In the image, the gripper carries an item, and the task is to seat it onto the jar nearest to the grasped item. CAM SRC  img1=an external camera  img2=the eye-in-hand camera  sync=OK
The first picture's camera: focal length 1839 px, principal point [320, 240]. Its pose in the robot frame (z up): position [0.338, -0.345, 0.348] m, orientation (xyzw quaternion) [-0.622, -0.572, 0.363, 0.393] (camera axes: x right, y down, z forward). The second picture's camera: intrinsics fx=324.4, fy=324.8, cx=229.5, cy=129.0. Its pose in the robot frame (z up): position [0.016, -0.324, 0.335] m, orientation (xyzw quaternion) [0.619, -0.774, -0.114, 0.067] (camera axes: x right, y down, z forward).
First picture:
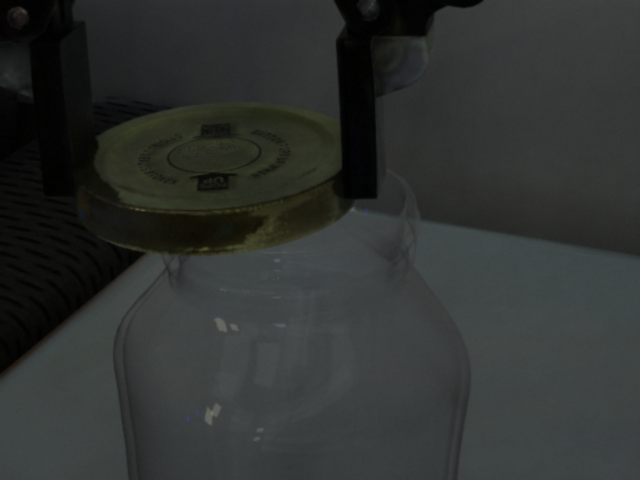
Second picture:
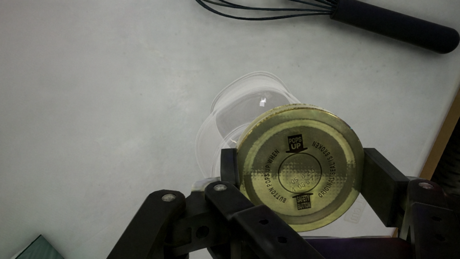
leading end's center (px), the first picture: [219, 195]
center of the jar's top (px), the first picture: [287, 195]
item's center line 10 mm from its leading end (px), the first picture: [215, 155]
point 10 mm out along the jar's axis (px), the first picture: [286, 156]
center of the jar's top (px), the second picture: [266, 180]
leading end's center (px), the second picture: [294, 165]
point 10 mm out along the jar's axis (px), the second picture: [267, 188]
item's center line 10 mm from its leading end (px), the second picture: [299, 173]
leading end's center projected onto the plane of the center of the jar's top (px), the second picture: [293, 163]
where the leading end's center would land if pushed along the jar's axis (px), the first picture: [219, 209]
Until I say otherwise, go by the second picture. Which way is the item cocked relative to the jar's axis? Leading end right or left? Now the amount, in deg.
left, 3°
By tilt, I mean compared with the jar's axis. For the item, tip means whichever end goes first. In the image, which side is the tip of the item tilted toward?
Left
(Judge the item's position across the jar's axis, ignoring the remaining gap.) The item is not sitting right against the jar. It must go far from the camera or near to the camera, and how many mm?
Far from the camera, by 5.5 mm.
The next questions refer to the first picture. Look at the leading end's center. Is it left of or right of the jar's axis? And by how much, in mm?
left, 15.8 mm
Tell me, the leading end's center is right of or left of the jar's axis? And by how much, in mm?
left, 15.8 mm
